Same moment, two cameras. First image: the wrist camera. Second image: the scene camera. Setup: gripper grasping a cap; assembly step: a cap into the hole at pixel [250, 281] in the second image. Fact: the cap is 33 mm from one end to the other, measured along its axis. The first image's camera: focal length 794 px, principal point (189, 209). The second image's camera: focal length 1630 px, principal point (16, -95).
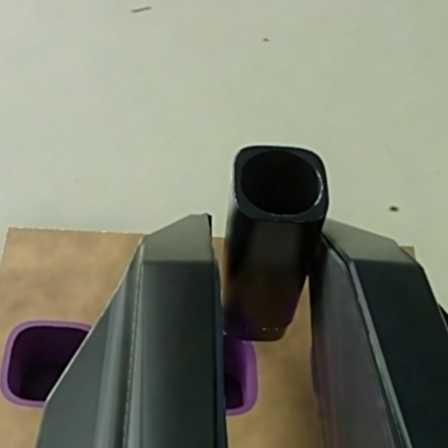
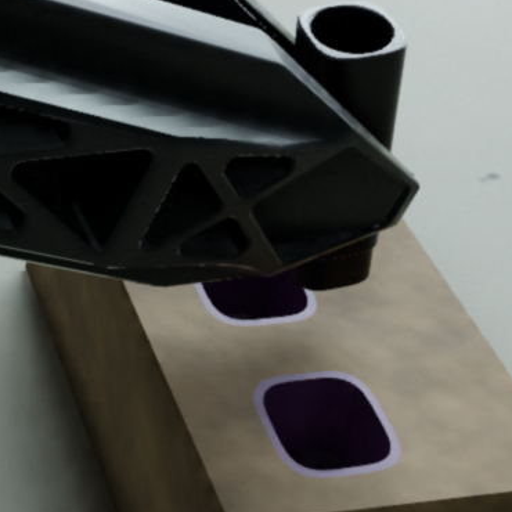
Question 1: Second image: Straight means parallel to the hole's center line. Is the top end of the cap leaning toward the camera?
Yes
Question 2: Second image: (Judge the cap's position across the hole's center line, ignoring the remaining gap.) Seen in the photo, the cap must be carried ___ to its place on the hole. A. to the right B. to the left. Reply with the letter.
B
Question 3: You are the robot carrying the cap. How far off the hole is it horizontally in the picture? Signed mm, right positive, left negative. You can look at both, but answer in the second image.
+7.8 mm
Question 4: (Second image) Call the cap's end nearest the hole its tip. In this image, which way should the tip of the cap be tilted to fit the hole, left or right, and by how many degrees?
Left, 6 degrees
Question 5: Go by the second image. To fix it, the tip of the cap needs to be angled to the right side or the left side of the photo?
It needs to be angled to the left side.
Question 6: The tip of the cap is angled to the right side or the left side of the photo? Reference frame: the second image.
It is angled to the right side.
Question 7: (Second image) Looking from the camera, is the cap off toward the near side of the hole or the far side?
Near side
